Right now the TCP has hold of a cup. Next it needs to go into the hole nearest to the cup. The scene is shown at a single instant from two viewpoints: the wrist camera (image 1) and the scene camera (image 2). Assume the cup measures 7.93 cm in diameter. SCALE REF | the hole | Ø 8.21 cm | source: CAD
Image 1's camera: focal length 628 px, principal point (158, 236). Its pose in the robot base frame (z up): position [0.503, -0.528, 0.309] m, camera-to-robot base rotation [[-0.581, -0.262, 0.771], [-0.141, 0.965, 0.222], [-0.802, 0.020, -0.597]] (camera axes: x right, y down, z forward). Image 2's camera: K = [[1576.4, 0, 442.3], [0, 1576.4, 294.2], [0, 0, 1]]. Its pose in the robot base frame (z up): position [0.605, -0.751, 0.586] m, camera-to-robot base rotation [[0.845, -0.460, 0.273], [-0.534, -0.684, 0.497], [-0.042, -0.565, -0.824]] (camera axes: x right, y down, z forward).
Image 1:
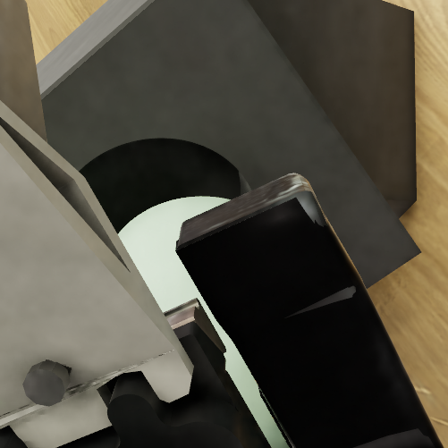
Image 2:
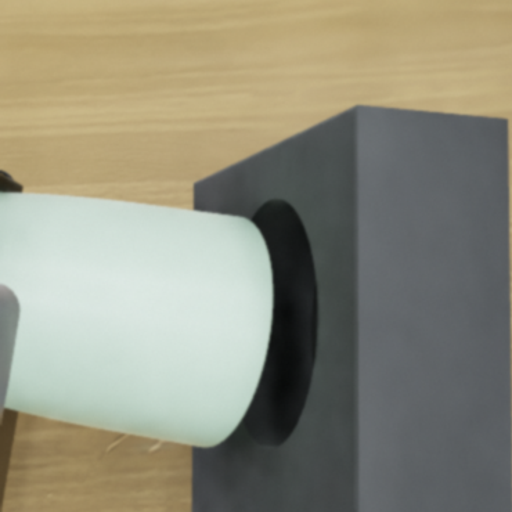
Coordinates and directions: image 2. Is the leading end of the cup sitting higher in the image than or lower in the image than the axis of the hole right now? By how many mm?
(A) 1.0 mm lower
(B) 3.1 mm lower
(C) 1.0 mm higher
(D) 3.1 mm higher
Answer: B

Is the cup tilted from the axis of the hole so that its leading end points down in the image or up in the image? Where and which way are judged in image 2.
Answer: down

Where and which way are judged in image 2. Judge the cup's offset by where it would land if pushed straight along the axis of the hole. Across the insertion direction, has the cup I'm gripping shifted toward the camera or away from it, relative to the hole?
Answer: It has shifted away from the camera.

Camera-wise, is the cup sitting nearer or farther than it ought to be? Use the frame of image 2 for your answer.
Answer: farther

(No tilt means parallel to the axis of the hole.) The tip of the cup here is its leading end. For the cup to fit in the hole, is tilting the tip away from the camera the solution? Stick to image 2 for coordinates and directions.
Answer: No

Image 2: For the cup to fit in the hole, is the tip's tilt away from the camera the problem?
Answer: Yes
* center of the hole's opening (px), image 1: (157, 236)
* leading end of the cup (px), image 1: (200, 283)
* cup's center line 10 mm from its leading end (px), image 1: (201, 298)
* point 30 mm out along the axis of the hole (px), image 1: (167, 279)
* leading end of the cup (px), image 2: (221, 331)
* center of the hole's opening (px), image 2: (270, 322)
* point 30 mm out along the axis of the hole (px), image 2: (180, 320)
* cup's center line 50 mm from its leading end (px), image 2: (77, 308)
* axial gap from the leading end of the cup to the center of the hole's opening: 8.2 mm
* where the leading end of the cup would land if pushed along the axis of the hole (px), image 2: (244, 331)
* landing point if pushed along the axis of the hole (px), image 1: (197, 272)
